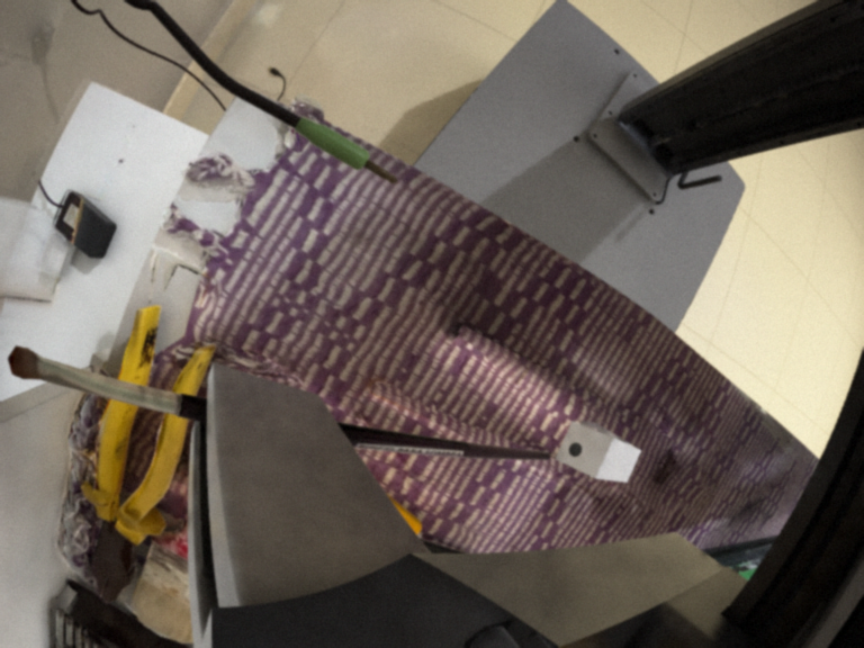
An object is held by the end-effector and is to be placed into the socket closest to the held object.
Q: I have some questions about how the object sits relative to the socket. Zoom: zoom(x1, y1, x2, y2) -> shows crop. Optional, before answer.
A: zoom(470, 390, 590, 510)
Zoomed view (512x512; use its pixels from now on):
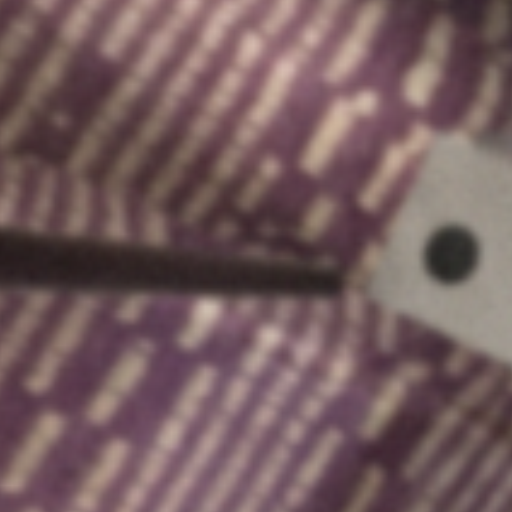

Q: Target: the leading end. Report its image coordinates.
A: [335, 282]

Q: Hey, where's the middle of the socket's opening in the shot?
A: [451, 254]

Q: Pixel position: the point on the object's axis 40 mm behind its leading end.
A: [74, 264]

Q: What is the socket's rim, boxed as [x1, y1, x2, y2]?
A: [425, 227, 477, 282]

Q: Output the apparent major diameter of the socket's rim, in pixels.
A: 57 px

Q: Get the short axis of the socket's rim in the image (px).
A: 51 px

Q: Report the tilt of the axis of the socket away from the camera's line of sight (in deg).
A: 21 degrees

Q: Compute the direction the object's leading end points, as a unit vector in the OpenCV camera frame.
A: [0.71, 0.27, 0.65]

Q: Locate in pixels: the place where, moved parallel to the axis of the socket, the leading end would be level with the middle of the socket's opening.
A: [382, 292]

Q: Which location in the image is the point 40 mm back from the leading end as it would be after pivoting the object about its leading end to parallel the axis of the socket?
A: [126, 231]

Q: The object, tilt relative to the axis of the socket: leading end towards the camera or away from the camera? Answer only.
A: towards

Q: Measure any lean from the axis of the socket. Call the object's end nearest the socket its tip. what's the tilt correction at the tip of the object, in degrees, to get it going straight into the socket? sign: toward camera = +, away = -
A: -5°

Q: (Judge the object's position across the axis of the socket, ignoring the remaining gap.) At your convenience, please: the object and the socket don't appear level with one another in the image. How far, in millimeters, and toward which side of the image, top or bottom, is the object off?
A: Toward the bottom, 5.4 mm

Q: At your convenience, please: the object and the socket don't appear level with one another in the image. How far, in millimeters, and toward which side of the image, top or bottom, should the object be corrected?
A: Toward the top, 5.4 mm

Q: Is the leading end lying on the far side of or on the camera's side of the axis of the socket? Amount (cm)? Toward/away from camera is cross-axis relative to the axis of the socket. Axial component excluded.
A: far side, 0.61 cm

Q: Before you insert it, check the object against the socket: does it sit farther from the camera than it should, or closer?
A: Farther

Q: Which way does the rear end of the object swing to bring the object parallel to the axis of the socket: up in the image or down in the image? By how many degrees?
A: up, 5 degrees

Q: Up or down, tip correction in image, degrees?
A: Down 5°
